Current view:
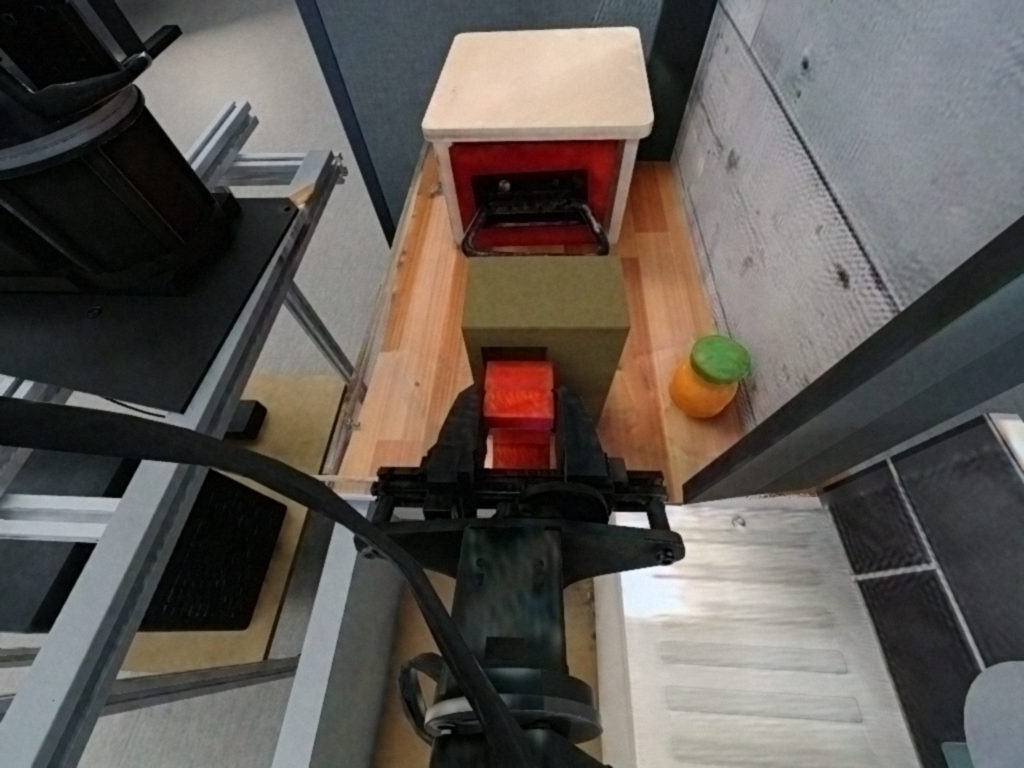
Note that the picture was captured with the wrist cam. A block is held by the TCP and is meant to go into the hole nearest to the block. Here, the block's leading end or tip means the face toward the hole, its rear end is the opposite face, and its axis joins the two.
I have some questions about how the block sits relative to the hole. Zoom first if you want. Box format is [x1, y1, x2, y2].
[430, 310, 600, 480]
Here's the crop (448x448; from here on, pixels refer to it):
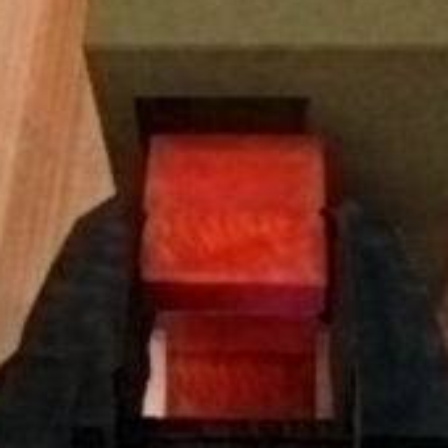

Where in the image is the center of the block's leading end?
x=241, y=238

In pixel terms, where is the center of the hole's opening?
x=227, y=192

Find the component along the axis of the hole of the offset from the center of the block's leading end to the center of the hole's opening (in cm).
0.8 cm

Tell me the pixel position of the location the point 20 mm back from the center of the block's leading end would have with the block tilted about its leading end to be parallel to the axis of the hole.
x=239, y=337

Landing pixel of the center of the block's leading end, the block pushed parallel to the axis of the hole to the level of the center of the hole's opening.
x=241, y=200

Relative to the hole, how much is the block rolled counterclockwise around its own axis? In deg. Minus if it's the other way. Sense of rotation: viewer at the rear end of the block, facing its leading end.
0

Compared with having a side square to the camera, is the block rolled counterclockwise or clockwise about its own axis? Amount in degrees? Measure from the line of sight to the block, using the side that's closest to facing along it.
counterclockwise, 2°

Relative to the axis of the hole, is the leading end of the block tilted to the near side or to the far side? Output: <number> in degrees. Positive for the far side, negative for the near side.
7

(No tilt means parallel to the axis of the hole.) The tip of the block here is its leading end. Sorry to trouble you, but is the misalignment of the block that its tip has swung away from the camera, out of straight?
Yes

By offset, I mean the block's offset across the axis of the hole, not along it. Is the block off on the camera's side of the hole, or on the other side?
the other side

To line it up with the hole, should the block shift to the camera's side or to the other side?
the camera's side

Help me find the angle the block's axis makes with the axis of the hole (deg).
7°
